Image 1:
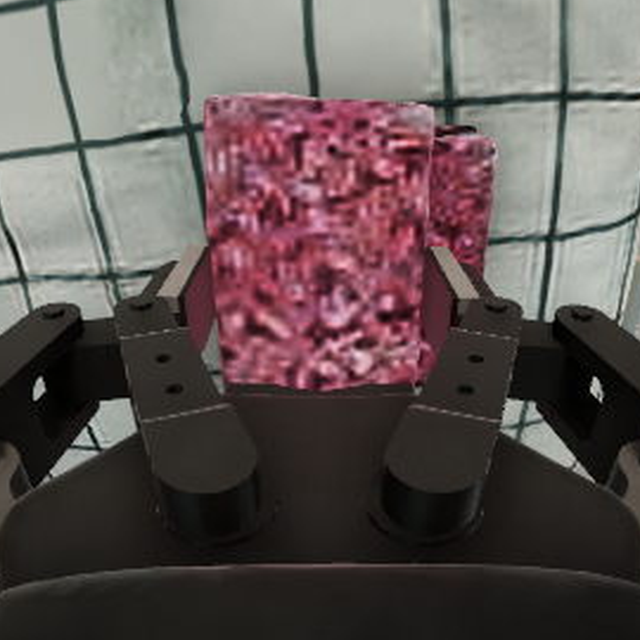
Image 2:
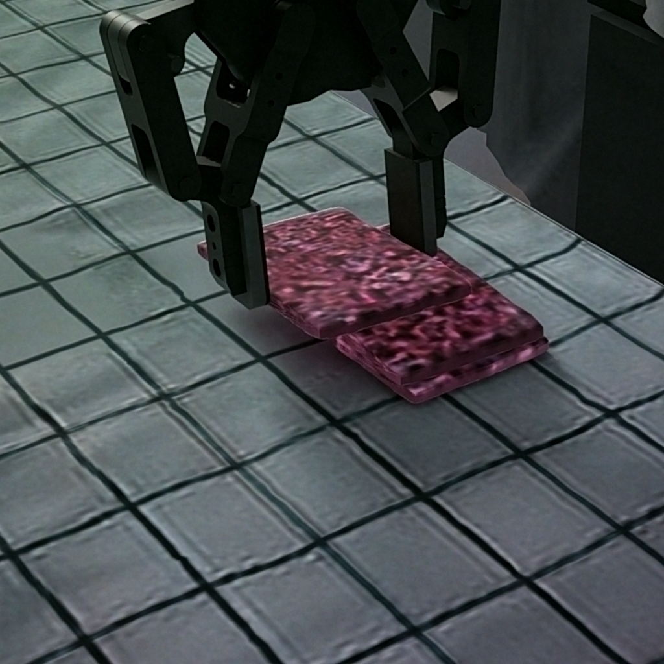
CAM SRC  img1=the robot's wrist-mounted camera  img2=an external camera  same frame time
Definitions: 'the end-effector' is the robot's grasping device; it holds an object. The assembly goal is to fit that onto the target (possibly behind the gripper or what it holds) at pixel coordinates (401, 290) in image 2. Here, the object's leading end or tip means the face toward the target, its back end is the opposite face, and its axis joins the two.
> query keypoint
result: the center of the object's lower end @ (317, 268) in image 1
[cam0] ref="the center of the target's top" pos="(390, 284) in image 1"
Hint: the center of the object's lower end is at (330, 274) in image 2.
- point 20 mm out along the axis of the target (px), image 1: (399, 322)
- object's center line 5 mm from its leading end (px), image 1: (318, 274)
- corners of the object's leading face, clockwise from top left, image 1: (204, 94), (431, 94), (411, 404), (225, 405)
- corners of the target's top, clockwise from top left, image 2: (262, 258), (403, 217), (549, 325), (398, 376)
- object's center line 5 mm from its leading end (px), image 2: (328, 261)
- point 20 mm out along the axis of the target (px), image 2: (401, 241)
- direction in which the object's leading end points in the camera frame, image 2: [0.09, 0.91, 0.42]
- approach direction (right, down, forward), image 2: [0.01, 0.85, 0.52]
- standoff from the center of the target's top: 8 mm
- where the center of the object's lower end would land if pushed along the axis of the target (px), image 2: (330, 293)
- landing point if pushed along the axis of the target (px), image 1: (317, 255)
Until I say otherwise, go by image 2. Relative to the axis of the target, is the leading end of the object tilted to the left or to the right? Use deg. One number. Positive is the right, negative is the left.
4.3
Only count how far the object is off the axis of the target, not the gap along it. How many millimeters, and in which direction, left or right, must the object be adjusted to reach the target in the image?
25 mm, right
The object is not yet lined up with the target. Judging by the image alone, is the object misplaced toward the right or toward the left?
Toward the left
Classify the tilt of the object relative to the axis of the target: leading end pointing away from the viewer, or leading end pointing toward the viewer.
toward
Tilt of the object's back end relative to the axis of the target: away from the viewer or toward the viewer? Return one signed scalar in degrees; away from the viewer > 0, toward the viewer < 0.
6.7
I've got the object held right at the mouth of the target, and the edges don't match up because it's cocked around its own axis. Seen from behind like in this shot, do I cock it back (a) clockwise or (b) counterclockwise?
b
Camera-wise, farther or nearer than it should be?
Nearer
